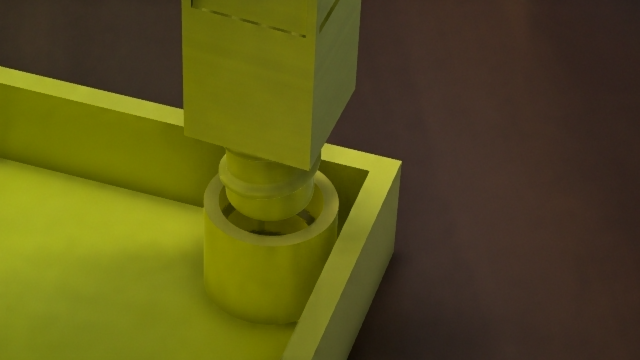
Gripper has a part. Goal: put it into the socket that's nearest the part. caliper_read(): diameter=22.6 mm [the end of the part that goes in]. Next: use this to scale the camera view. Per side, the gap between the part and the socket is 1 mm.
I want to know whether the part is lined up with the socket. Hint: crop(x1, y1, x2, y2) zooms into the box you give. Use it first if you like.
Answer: crop(80, 0, 430, 350)
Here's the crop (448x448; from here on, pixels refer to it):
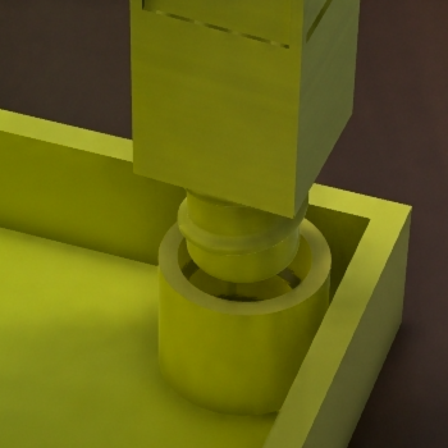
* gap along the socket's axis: 3.0 mm
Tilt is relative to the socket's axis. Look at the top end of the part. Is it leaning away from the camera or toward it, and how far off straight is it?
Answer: Toward the camera, 3 degrees
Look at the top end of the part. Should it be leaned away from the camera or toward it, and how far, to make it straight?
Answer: Away from the camera, 3 degrees
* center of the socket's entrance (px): (244, 256)
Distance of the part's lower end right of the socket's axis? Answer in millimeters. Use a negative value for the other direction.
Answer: -0.4
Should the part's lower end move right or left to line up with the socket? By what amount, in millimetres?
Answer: right, 0.4 mm
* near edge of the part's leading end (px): (241, 285)
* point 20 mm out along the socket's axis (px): (247, 172)
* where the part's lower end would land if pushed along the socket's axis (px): (242, 257)
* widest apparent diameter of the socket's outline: 133 px
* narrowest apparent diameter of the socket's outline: 89 px
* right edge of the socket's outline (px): (312, 258)
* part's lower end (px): (242, 245)
